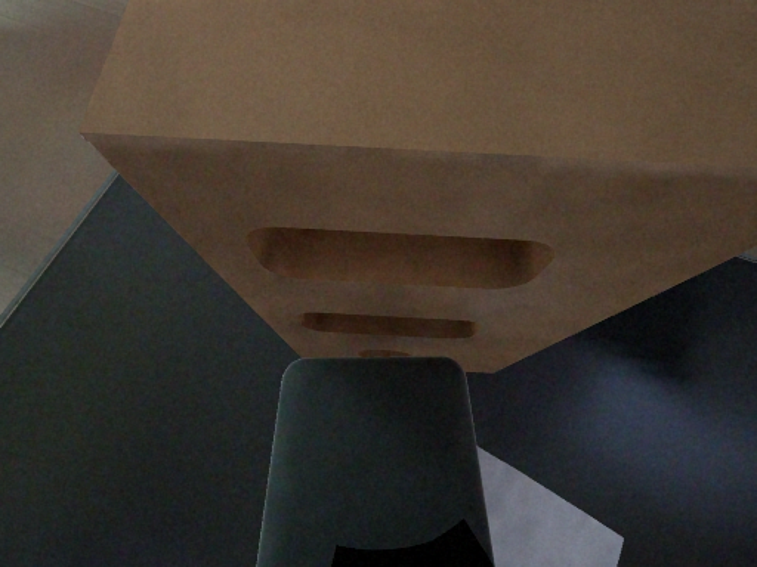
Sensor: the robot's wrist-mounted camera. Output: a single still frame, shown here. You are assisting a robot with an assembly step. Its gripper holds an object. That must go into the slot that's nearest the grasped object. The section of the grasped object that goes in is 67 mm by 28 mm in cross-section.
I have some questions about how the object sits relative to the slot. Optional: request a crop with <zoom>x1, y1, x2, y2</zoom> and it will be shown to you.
<zoom>200, 167, 600, 567</zoom>
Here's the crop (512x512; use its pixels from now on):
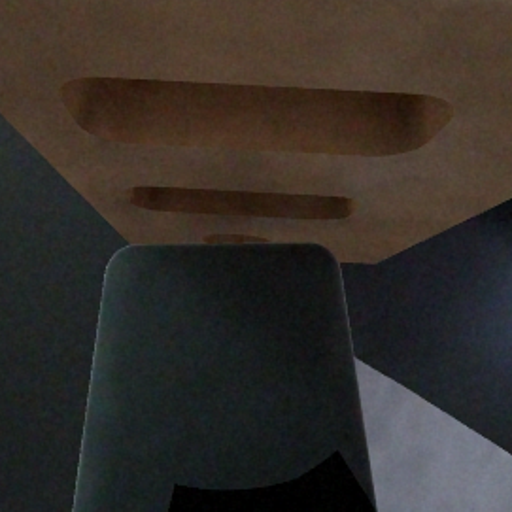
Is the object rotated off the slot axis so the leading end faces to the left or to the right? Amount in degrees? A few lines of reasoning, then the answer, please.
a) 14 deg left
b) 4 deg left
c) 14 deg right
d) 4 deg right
Leading end at (223, 253)
50 mm back along its center line: (224, 441)
If it were straight, that would be at (212, 440)
The difference has a component of 12.2 px to the right
At about 3.89 px/mm, that's 12.2 / 3.89 = 3.1 mm
Its rear end leans asin(3.1 / 50) = 4° that way, so its leading end points to the left
So: b
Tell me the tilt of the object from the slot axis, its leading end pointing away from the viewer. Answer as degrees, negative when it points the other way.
16
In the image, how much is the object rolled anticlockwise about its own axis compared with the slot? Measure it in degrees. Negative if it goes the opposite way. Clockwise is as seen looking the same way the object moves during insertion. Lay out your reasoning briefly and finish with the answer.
Across its leading end, its midline runs from (126, 254) to (319, 252)
Matched to the slot, that would run from (126, 253) to (319, 252)
So it's rolled about 1° anticlockwise
So: 1
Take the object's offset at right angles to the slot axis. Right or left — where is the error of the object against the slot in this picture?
Left
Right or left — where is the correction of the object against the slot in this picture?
Right
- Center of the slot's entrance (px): (241, 204)
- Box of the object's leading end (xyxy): [121, 237, 325, 267]
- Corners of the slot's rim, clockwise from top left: (118, 184), (369, 198), (344, 221), (135, 209)
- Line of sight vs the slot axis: 76 deg
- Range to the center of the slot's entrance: 15.5 cm
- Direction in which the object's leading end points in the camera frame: [-0.01, -0.80, 0.59]
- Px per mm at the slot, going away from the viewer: 0.8
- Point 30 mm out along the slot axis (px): (236, 308)
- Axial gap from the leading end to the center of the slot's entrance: 13.8 mm
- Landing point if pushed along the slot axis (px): (225, 208)
